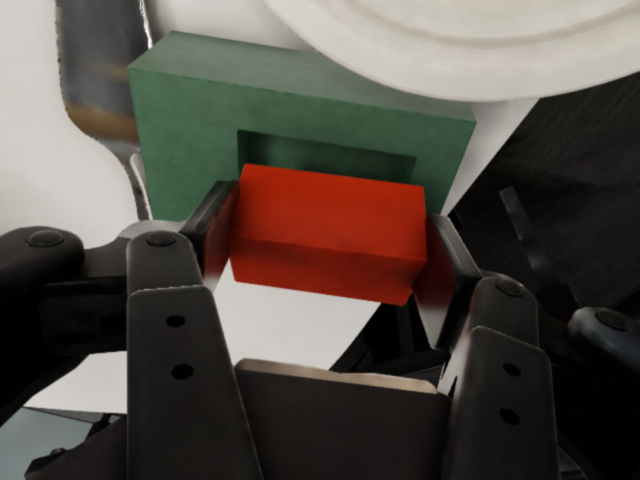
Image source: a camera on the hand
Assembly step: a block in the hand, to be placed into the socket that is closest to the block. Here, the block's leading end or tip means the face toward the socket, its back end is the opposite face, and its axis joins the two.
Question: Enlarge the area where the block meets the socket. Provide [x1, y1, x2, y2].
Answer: [180, 0, 510, 330]
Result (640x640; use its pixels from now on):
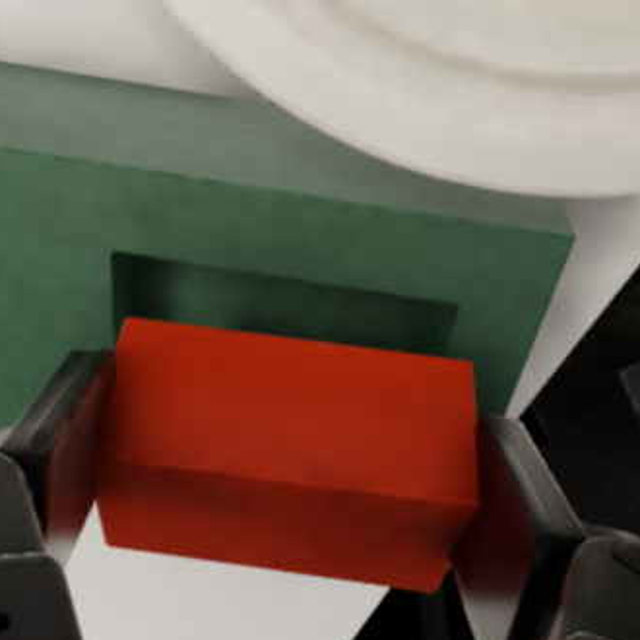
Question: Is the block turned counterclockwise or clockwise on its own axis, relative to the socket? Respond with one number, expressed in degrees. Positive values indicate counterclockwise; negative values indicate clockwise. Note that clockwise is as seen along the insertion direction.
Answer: 1
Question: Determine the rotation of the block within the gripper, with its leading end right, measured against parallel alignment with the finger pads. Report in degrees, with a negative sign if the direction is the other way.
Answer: 1
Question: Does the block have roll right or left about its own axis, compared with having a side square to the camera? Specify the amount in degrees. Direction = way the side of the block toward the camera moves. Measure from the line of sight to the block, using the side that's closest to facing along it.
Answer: right, 1°
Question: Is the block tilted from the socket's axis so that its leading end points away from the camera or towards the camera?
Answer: towards
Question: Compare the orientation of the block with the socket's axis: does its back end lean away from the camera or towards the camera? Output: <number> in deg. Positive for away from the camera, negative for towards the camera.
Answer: 13
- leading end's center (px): (290, 391)
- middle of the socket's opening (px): (274, 356)
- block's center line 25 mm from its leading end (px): (277, 509)
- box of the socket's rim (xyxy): [111, 253, 457, 442]
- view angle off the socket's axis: 34°
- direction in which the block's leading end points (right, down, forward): [0.10, -0.81, 0.58]
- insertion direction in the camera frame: [0.08, -0.65, 0.75]
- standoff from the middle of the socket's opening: 9.5 mm
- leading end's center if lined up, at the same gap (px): (270, 385)
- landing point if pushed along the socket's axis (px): (294, 362)
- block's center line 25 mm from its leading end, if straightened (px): (280, 486)
